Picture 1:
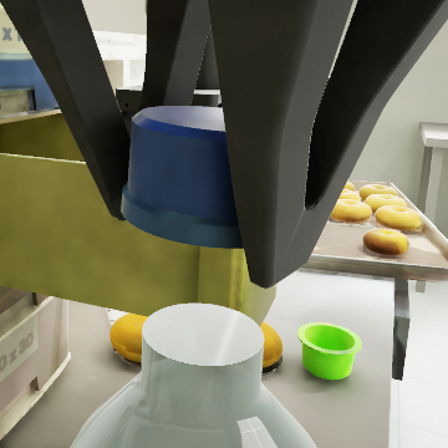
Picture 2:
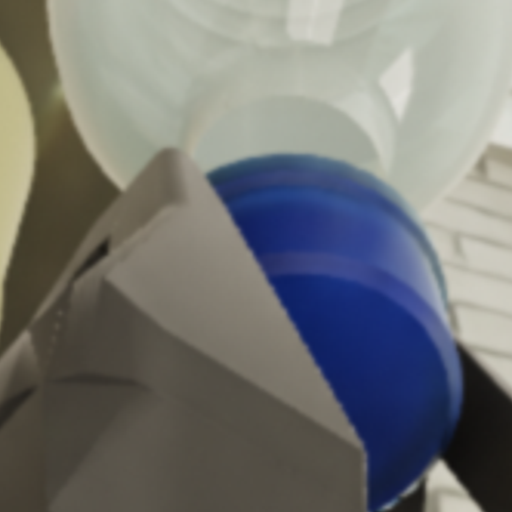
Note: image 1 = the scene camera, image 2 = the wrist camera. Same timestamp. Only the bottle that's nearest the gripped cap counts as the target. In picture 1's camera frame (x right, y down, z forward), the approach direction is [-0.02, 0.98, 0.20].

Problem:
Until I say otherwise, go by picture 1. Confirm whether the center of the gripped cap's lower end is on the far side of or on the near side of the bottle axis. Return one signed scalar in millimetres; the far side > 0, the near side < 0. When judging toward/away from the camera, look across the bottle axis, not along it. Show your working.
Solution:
Picture 1: leading end at [207, 213], bottle at [202, 331]
Picture 2: leading end at [284, 295], bottle at [285, 188]
Let g be the gap along the axis, d the offset away from picture 1's camera, and s the offset to the right in picture 1
s ≈ -0.1 mm
In picture 1 it looks 22.9 mm out along the axis: 0.87 g + 0.49 d = 22.9
In picture 2 it looks 11.9 mm out along the axis: 0.44 g - 0.9 d = 11.9
Solving: g = 26.5 mm, d = -0.3 mm
=> -0.3
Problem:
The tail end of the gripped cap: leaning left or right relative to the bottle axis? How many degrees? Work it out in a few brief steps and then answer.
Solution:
Leading end at [207, 213]
20 mm back along its center line: [217, 117]
If it were straight, that would be at [211, 116]
The difference has a component of 5.6 px right
At about 5.12 px/mm, that's 5.6 / 5.12 = 1.1 mm
Its tail end leans asin(1.1 / 20) = 3° that way, so its leading end points left
=> Right, 3 degrees
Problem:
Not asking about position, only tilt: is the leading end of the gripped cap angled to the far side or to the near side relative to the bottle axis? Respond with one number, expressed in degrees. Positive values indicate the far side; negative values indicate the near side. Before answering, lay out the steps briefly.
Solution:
If it were straight, the gripped cap would be seen about 73° from end-on
It's seen about 71° from end-on
Its tail end leans 73 - 71 = 2° to the near side, so its leading end points to the far side
=> 2
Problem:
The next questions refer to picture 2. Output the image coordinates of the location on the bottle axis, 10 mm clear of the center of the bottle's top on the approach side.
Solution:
[285, 224]
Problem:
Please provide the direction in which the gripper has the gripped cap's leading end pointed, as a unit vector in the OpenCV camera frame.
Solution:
[-0.05, -0.33, 0.94]
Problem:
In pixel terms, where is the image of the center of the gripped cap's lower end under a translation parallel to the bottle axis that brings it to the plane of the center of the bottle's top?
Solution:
[285, 189]
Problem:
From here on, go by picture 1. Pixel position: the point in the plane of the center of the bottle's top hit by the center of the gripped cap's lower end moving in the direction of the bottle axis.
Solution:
[202, 331]
